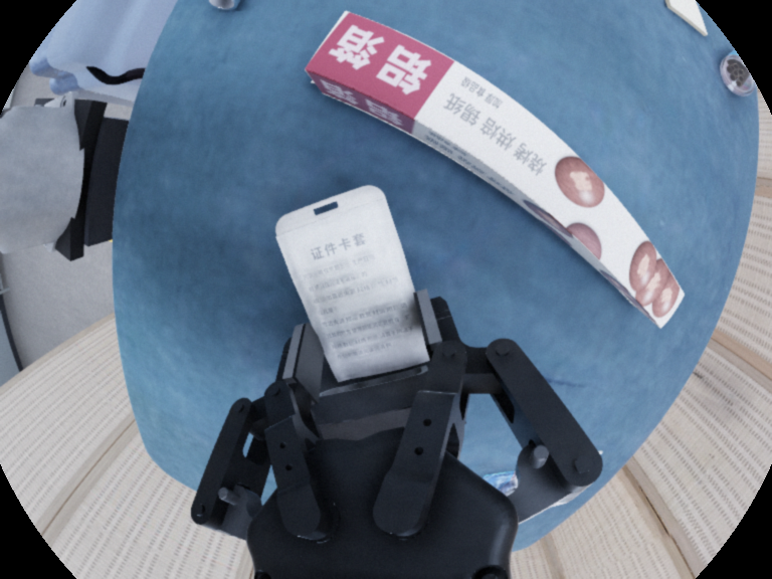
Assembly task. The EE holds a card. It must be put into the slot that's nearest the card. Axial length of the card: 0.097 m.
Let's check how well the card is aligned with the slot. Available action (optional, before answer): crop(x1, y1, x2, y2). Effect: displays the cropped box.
crop(240, 160, 500, 420)
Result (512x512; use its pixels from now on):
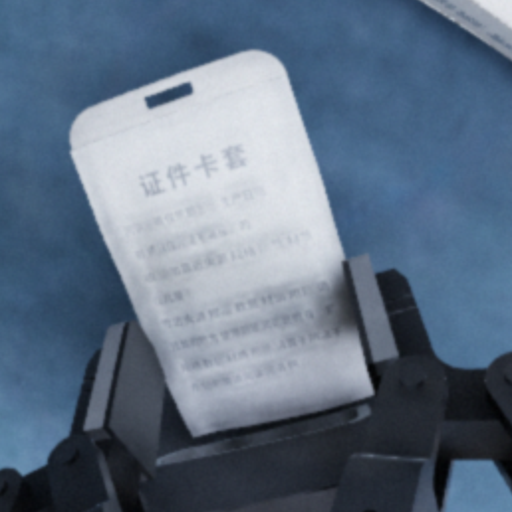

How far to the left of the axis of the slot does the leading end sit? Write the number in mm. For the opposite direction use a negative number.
-10

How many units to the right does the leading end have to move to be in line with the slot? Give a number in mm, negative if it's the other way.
-10

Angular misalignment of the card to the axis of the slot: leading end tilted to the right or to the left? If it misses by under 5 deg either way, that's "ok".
ok
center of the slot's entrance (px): (255, 439)
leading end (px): (285, 417)
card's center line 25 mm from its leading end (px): (256, 342)
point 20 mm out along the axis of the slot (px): (230, 382)
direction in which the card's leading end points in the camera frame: [0.31, 0.91, 0.28]
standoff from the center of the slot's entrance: 3 mm
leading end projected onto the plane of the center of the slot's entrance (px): (289, 425)
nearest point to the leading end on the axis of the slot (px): (252, 431)
